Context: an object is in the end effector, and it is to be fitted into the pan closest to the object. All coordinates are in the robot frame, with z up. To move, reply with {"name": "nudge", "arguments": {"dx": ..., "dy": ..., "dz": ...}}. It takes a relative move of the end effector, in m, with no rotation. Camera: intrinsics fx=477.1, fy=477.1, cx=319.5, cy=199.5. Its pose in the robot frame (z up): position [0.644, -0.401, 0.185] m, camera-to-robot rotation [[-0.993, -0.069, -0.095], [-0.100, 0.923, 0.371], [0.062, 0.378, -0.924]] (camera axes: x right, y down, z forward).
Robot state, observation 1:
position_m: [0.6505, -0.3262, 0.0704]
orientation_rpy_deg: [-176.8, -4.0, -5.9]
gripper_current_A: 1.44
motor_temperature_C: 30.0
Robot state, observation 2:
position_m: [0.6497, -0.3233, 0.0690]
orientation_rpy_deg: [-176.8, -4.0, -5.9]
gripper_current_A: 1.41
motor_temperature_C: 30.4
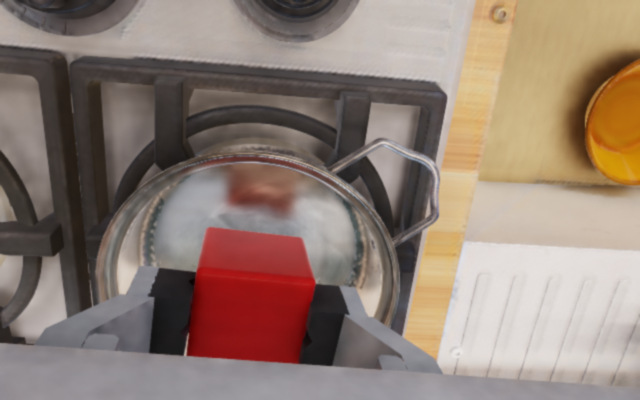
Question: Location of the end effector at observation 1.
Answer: [0.6505, -0.3262, 0.0704]
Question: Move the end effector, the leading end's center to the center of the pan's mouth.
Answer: {"name": "nudge", "arguments": {"dx": -0.0008, "dy": 0.0110, "dz": -0.0047}}
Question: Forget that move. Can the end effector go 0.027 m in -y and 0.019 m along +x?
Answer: {"name": "nudge", "arguments": {"dx": 0.0190, "dy": -0.0270, "dz": 0.0000}}
